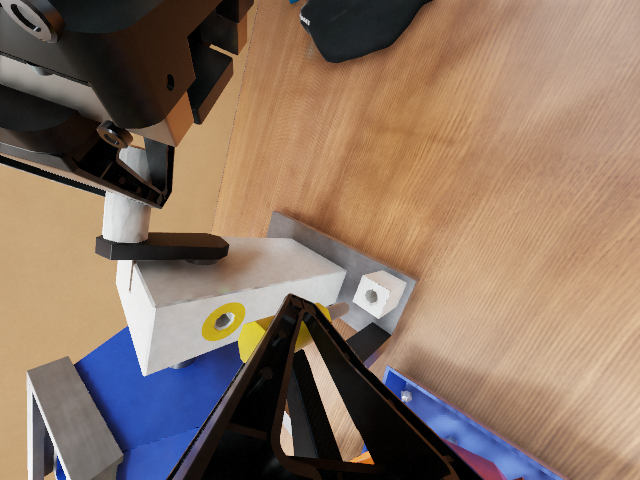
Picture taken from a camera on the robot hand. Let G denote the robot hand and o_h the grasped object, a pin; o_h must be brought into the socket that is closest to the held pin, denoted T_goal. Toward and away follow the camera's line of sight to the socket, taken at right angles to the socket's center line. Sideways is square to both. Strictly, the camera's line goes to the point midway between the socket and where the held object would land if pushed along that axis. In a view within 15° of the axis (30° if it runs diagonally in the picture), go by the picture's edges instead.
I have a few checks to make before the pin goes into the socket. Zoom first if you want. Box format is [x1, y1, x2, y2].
[300, 250, 400, 350]
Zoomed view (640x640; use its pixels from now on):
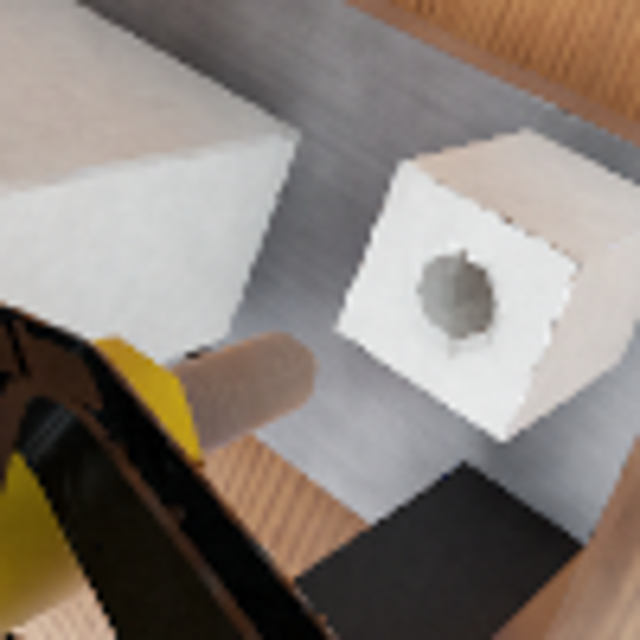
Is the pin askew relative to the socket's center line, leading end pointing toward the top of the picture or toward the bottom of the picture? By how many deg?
1° down
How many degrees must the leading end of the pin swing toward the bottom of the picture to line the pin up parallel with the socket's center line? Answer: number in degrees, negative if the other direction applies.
-1
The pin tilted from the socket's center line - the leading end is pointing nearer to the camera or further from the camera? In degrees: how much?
8° further
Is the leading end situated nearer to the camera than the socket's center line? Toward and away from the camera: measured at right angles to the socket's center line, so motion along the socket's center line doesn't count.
No
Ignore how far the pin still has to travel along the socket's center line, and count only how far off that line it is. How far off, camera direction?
4.1 mm too far from the camera.
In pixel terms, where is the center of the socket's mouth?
[450, 298]
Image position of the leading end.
[299, 363]
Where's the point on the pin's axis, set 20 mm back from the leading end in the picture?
[208, 402]
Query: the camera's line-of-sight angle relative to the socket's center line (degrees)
28
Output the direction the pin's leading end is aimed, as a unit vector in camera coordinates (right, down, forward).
[0.53, 0.10, 0.84]
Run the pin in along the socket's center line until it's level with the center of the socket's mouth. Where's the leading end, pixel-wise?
[422, 308]
